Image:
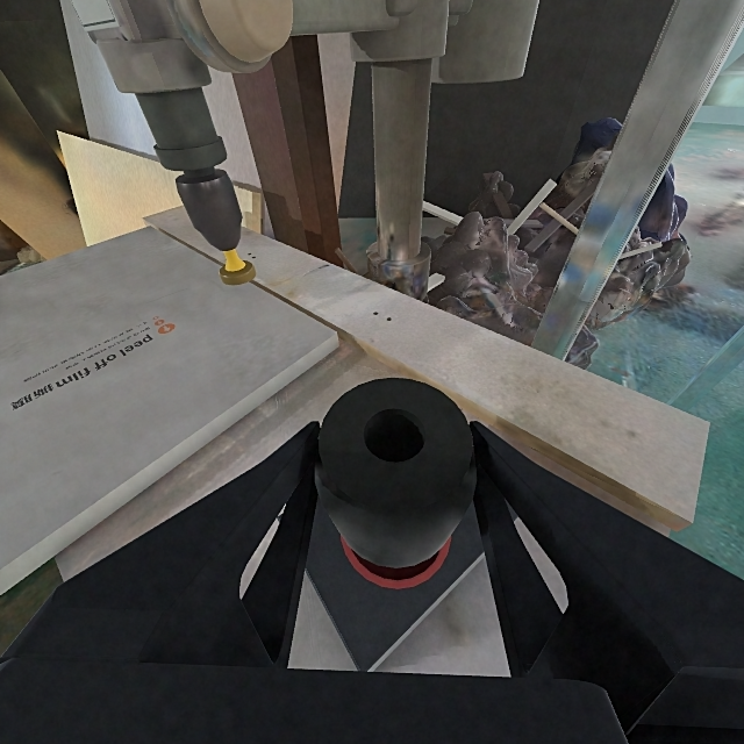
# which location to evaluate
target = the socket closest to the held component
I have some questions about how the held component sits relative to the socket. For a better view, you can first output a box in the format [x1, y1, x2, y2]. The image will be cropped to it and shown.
[160, 390, 510, 740]
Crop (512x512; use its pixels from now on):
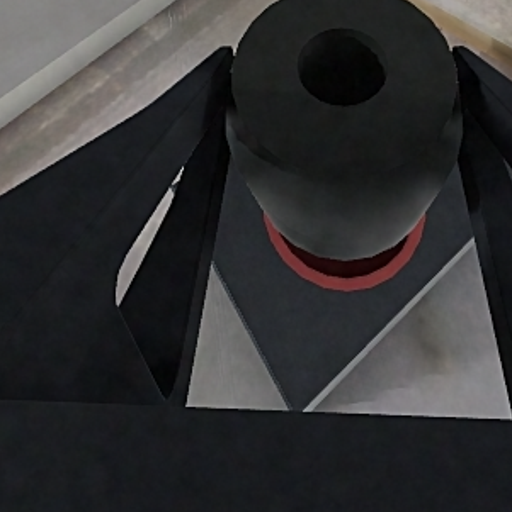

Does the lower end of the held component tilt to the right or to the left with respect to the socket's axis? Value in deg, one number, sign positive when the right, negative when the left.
0

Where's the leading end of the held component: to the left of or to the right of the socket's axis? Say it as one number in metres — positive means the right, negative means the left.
-0.001

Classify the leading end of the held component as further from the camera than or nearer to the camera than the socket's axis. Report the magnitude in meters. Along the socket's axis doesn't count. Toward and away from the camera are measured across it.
Nearer, 0.009 m

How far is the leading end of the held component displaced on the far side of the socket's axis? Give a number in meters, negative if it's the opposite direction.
-0.009

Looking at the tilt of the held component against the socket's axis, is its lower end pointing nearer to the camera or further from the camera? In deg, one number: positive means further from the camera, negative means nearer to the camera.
0
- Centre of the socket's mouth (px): (343, 195)
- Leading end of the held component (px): (341, 158)
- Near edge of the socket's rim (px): (341, 278)
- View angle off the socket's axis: 19°
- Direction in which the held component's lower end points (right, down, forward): [0.05, 0.69, 0.72]
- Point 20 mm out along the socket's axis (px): (343, 174)
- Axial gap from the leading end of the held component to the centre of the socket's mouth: 0.055 m
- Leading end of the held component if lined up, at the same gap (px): (344, 126)
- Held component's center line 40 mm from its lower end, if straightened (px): (342, 79)
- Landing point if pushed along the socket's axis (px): (340, 222)
